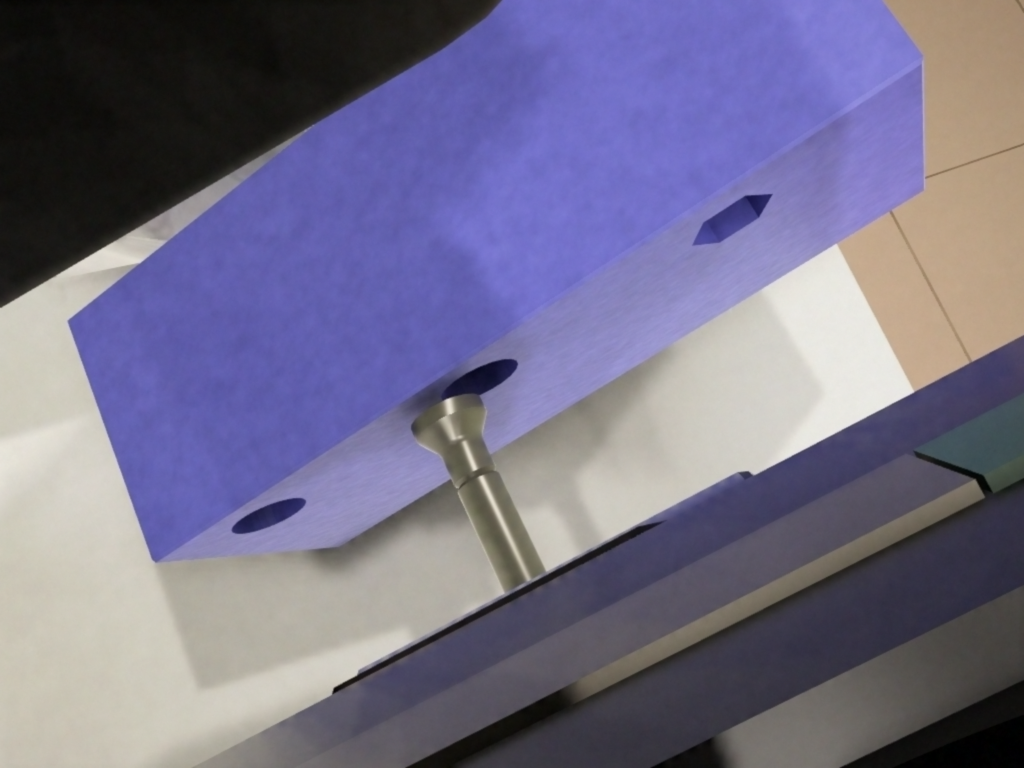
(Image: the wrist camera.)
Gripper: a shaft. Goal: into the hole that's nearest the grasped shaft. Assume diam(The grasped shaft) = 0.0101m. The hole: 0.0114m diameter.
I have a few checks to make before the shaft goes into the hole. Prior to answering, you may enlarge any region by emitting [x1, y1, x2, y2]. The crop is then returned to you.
[250, 310, 590, 650]
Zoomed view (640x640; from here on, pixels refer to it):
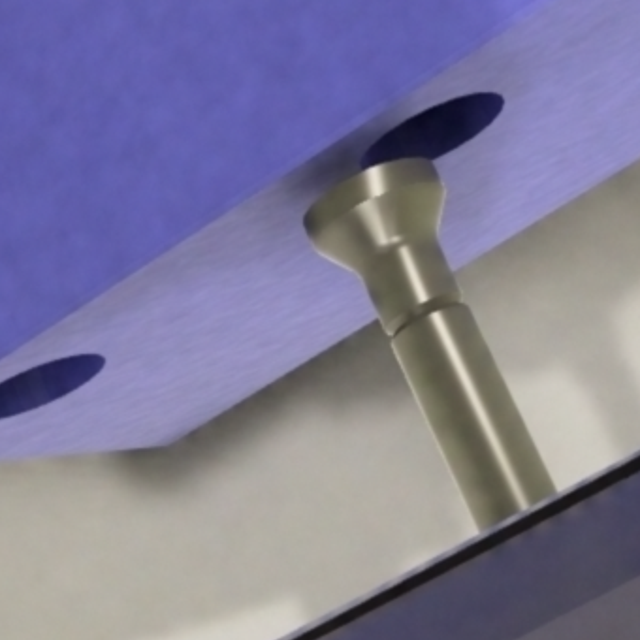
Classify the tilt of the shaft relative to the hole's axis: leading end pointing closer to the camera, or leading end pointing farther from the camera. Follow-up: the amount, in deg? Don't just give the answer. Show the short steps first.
Leading end at (366, 188)
20 mm back along its center line: (486, 444)
If it were straight, that would be at (488, 444)
The difference has a component of 1.2 px closer to the camera
At about 2.18 px/mm, that's 1.2 / 2.18 = 0.6 mm
Its rear end leans asin(0.6 / 20) = 2° that way, so its leading end points farther from the camera
Answer: 2 deg farther
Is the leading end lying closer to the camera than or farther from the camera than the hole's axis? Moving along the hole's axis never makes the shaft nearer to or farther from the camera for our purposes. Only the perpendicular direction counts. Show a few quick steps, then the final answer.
Leading end at (366, 188), hole at (432, 134)
Gap along the axis ≈ 1.7 mm
Pushed straight in, it lands at (356, 167)
Its miss has a component of 3.5 px closer to the camera
Scale that way ≈ 4.32 px/mm
Offset = 3.5 / 4.32 = 0.8 mm
Answer: closer
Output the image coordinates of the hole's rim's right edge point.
(504, 99)
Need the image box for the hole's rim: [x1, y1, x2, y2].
[360, 91, 504, 175]
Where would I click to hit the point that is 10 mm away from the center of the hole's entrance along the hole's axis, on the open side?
(493, 256)
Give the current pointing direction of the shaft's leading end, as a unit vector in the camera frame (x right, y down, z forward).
[-0.43, -0.85, 0.32]
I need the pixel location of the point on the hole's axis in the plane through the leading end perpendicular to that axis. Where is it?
(443, 155)
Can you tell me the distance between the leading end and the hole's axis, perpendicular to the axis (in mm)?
6.0
